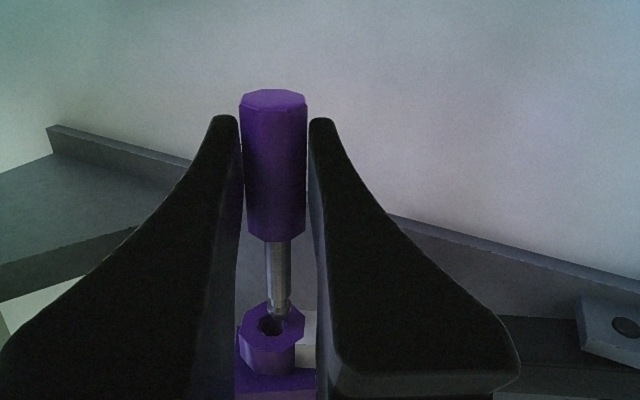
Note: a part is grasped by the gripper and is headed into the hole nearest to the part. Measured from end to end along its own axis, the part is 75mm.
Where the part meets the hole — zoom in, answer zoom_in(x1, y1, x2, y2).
zoom_in(210, 260, 340, 390)
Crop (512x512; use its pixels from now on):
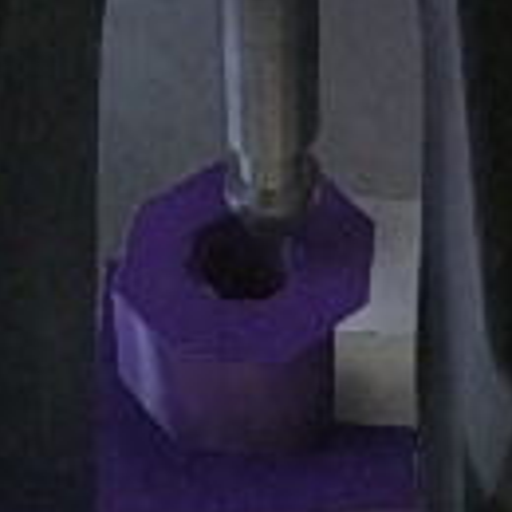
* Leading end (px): x=274, y=224
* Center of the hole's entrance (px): x=249, y=256
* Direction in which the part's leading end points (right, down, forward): [-0.03, 0.85, 0.53]
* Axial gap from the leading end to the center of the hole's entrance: 3.5 mm
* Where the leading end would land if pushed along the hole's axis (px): x=274, y=252
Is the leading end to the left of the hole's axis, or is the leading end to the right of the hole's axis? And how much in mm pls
Right, 2.2 mm
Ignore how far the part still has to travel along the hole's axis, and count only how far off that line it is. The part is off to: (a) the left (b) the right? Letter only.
b
